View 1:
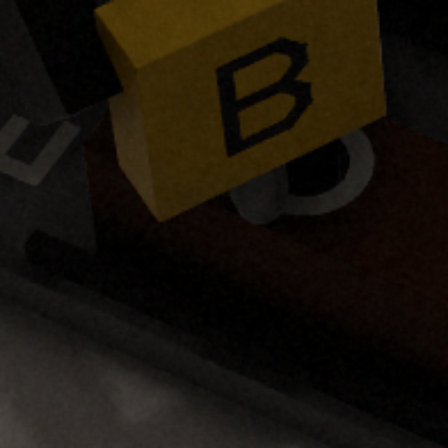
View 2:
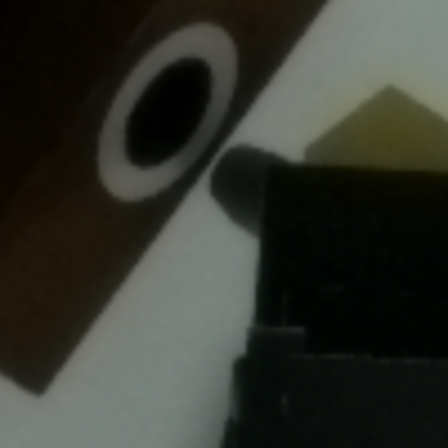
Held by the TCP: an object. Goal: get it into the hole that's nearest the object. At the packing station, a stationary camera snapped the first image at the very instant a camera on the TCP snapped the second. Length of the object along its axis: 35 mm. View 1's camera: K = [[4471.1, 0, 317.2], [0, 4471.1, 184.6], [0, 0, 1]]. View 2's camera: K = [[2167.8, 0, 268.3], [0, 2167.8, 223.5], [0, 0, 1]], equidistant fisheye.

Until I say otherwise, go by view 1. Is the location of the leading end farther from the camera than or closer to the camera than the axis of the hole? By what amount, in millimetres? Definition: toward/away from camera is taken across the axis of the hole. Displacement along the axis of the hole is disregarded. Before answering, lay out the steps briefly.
View 1: leading end at (261, 208), hole at (306, 162)
View 2: leading end at (227, 168), hole at (168, 113)
Let g be the gap along the axis, d the offset away from view 1's camera, and s the offset to the right in view 1
s ≈ -5.0 mm
In view 1 it looks -4.3 mm out along the axis: 0.63 g + 0.78 d + 0.01 s = -4.3
In view 2 it looks 5.8 mm out along the axis: 0.85 g - 0.46 d - 0.25 s = 5.8
Solving: g = 1.7 mm, d = -6.8 mm
=> 6.8 mm closer
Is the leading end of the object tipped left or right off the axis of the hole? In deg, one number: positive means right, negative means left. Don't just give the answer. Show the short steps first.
Leading end at (261, 208)
30 mm back along its center line: (237, 17)
If it were straight, that would be at (243, 17)
The difference has a component of 5.3 px left
At about 10.32 px/mm, that's 5.3 / 10.32 = 0.5 mm
Its tail end leans asin(0.5 / 30) = 1° that way, so its leading end points right
=> 1
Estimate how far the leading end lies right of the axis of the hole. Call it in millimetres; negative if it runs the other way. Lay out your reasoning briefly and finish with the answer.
Leading end at (261, 208), hole at (306, 162)
Gap along the axis ≈ 1.7 mm
Pushed straight in, it lands at (262, 218)
Its miss has a component of 48.6 px left
Scale that way ≈ 9.72 px/mm
Offset = 48.6 / 9.72 = 5.0 mm
=> -5.0
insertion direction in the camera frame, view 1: [0.05, 0.62, 0.78]
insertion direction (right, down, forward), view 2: [-0.74, -0.49, 0.46]
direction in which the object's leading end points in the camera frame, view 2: [-0.73, -0.50, 0.46]
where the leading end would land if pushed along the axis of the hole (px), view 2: (210, 158)
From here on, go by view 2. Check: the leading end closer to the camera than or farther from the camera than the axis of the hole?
farther
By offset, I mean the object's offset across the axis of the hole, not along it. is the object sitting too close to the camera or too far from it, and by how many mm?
too far from the camera, 8.4 mm
